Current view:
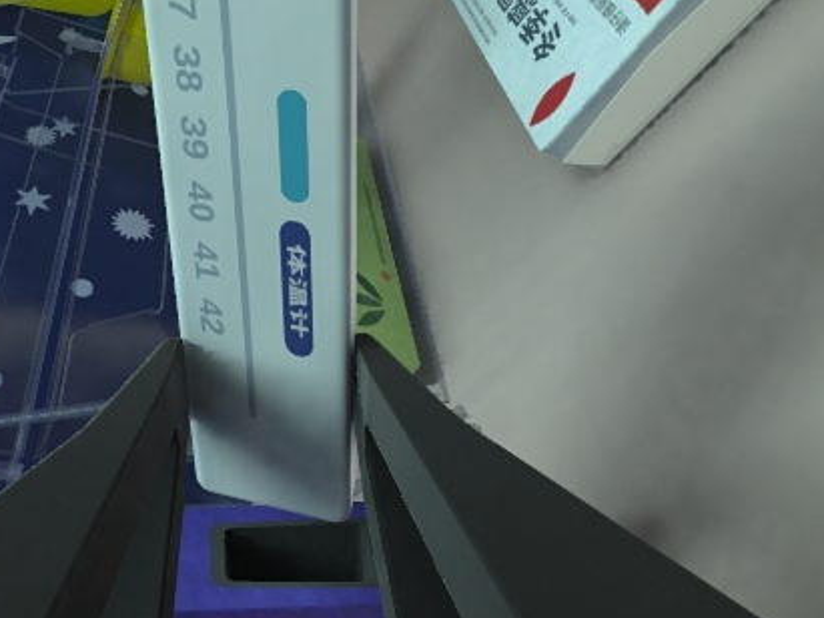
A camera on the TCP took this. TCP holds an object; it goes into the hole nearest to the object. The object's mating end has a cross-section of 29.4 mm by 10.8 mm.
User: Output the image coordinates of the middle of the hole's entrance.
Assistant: [297, 553]
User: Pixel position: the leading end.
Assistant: [276, 491]
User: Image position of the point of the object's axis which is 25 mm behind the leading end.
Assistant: [270, 383]
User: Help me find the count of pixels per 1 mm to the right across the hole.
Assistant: 4.9
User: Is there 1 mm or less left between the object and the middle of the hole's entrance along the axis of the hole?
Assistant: no
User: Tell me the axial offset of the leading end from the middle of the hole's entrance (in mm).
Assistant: 21.6 mm
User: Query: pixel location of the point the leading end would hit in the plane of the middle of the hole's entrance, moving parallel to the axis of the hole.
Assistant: [280, 554]
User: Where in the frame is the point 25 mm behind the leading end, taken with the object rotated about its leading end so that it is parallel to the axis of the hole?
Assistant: [270, 403]
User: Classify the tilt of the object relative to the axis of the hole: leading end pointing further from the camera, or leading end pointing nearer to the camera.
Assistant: nearer
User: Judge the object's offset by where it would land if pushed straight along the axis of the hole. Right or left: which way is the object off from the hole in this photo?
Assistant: It's off to the left.
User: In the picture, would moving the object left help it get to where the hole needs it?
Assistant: No
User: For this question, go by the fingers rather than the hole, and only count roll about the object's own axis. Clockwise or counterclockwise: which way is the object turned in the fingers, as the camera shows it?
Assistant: clockwise
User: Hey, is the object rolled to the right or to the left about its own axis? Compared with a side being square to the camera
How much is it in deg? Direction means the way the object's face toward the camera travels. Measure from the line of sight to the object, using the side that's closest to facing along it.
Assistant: left, 15 degrees
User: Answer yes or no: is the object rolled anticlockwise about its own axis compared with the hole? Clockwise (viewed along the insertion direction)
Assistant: no
